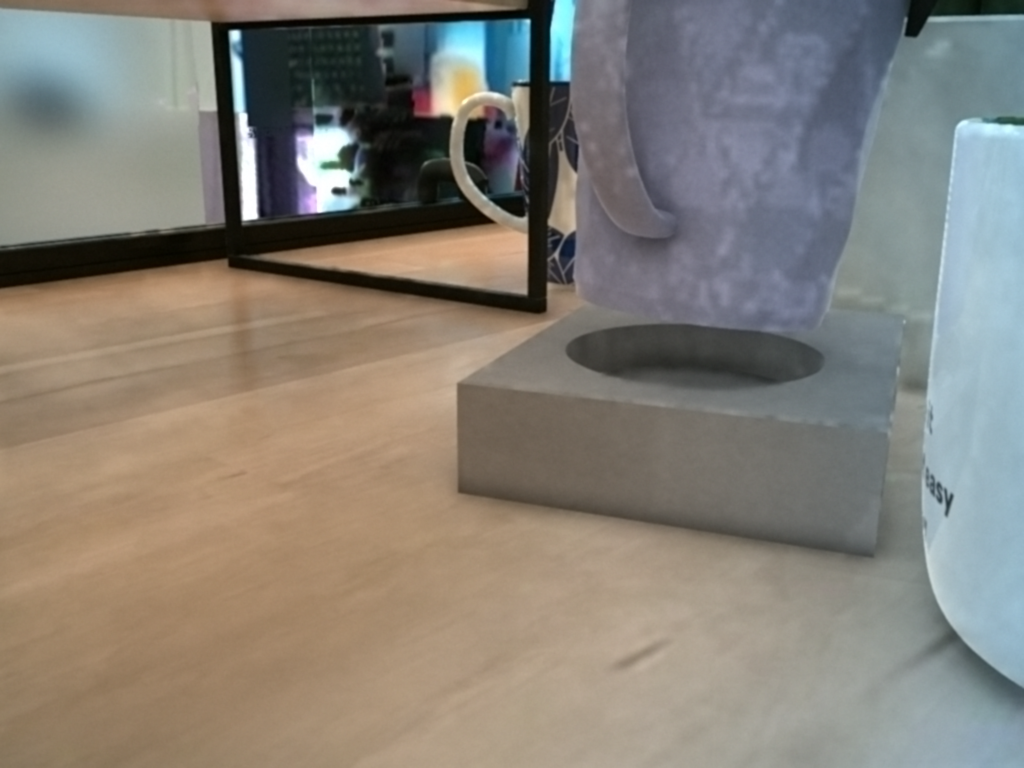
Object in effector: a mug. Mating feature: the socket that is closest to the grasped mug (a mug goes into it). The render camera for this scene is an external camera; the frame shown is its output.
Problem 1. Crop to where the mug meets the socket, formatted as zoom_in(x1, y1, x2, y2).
zoom_in(390, 0, 940, 550)
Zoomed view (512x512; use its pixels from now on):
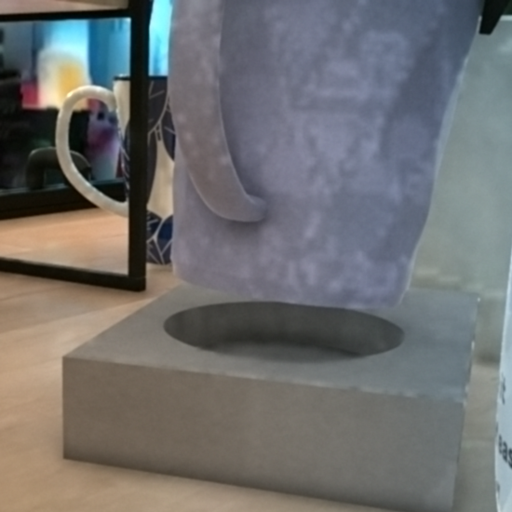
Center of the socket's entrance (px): (282, 327)
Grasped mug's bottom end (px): (285, 285)
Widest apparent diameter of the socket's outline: 243 px
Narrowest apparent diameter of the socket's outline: 58 px
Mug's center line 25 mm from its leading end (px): (297, 202)
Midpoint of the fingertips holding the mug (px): (465, 32)
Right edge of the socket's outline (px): (405, 333)
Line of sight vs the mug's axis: 82.6°
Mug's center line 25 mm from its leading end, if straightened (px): (289, 202)
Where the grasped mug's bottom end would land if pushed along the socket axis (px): (283, 327)
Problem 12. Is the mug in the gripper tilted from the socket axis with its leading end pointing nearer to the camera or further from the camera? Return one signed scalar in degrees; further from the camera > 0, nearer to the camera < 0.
-4.2
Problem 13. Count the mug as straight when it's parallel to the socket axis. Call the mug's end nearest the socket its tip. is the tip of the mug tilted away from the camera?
no
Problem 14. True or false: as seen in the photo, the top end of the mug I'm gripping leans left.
False
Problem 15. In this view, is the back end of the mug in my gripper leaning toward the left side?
No
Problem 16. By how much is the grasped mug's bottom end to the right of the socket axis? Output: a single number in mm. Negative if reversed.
0.3
